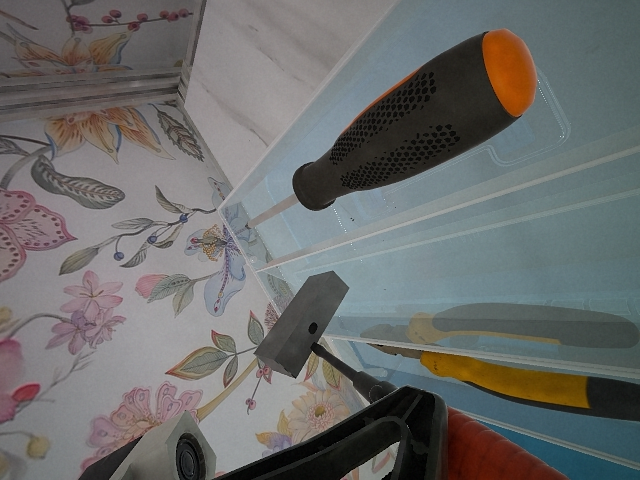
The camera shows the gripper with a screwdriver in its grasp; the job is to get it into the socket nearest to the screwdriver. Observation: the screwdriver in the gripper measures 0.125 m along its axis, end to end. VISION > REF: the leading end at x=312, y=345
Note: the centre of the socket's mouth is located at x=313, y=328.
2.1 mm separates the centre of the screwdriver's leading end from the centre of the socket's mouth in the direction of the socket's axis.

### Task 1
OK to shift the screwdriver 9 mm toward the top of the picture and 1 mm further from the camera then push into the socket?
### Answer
Not yet. Swing the screwdriver's tail end 12 degrees toward the top of the picture and 6 degrees further from the camera, pivoting on its leading end. Then make that move, and slide it straight in.

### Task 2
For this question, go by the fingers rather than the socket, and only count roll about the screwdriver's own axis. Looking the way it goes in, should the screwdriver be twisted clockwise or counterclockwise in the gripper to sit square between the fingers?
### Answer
It should be twisted clockwise in the gripper.

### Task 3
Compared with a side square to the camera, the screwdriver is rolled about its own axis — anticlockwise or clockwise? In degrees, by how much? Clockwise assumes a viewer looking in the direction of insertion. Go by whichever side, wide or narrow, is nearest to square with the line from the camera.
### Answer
Hard to tell from this view: somewhere between 18 degrees clockwise and 11 degrees anticlockwise. A closer look or another angle would help.
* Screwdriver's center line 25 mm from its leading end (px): x=332, y=360
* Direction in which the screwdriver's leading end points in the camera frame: [-0.43, 0.06, 0.90]
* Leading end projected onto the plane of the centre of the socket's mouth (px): x=310, y=344
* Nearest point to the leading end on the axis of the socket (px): x=314, y=328
